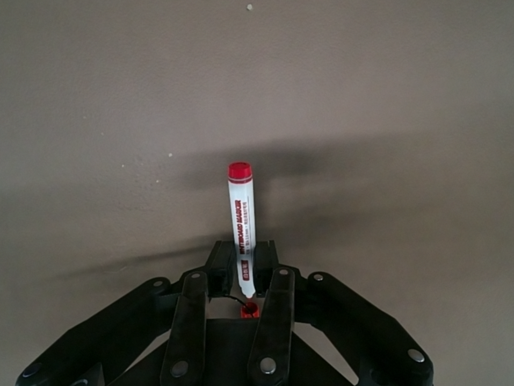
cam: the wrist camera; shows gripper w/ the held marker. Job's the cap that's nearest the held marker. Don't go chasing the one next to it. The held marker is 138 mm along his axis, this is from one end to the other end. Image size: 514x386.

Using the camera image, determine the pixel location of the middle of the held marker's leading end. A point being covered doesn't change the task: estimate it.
(249, 298)
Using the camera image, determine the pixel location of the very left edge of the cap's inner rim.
(242, 308)
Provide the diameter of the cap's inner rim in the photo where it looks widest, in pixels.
14 px
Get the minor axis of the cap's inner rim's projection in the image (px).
11 px
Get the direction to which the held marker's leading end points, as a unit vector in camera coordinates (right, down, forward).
[0.03, 0.88, 0.47]
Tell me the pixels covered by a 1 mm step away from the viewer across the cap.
0.8
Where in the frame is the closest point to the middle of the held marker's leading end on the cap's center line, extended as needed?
(249, 300)
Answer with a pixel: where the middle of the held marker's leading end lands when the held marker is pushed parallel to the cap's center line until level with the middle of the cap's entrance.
(249, 306)
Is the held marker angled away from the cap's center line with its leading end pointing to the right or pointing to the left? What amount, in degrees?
Right, 2°
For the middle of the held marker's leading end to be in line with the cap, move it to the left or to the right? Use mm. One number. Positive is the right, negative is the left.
-0.1
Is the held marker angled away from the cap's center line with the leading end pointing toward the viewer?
No
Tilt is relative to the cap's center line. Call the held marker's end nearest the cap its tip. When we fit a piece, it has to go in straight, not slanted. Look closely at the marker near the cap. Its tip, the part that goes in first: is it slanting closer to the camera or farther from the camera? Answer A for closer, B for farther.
B
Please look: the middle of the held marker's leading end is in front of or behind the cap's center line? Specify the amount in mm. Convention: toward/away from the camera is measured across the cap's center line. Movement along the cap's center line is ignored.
Behind, 1.5 mm
